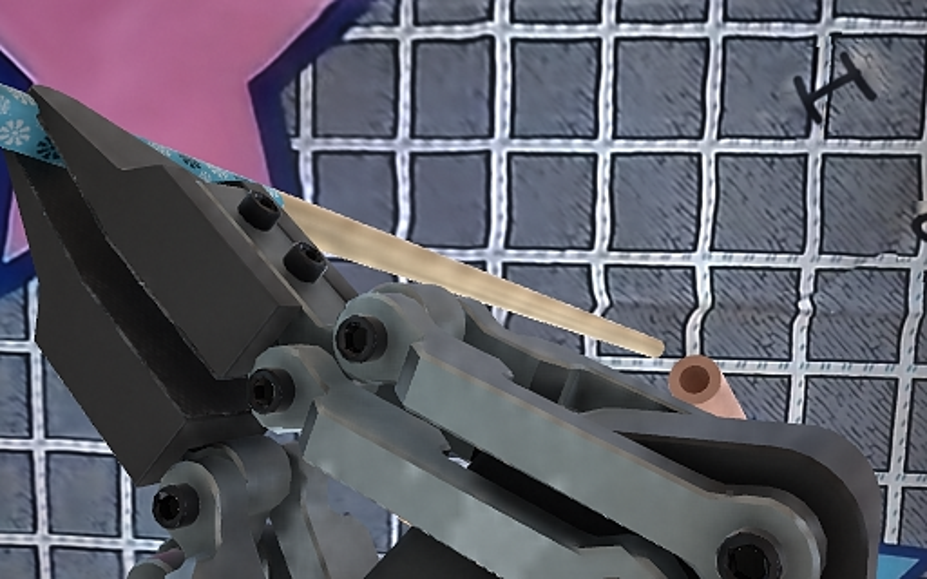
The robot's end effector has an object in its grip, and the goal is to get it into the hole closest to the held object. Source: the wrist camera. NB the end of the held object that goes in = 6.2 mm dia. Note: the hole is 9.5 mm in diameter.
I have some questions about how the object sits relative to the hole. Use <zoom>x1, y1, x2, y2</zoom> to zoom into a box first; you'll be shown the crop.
<zoom>600, 280, 790, 470</zoom>
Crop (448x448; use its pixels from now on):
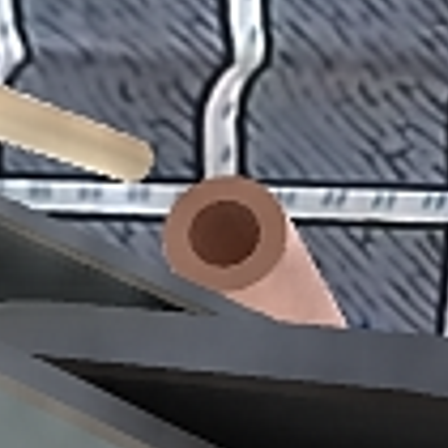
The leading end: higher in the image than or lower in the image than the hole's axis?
Higher
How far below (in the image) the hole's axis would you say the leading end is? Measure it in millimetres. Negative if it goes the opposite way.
-4.4
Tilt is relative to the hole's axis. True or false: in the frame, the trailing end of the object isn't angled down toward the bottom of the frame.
False
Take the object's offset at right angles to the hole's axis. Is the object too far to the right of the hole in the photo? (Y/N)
N
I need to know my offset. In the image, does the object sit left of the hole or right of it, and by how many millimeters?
Left of it, 7.1 mm
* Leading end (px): (136, 161)
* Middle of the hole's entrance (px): (224, 233)
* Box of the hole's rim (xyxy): [189, 200, 260, 266]
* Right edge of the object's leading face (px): (156, 156)
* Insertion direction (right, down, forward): [0.41, 0.42, 0.81]
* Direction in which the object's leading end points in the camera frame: [0.60, 0.21, 0.77]
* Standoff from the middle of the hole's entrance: 18.6 mm
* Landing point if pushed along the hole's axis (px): (169, 211)
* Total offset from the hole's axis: 8.3 mm
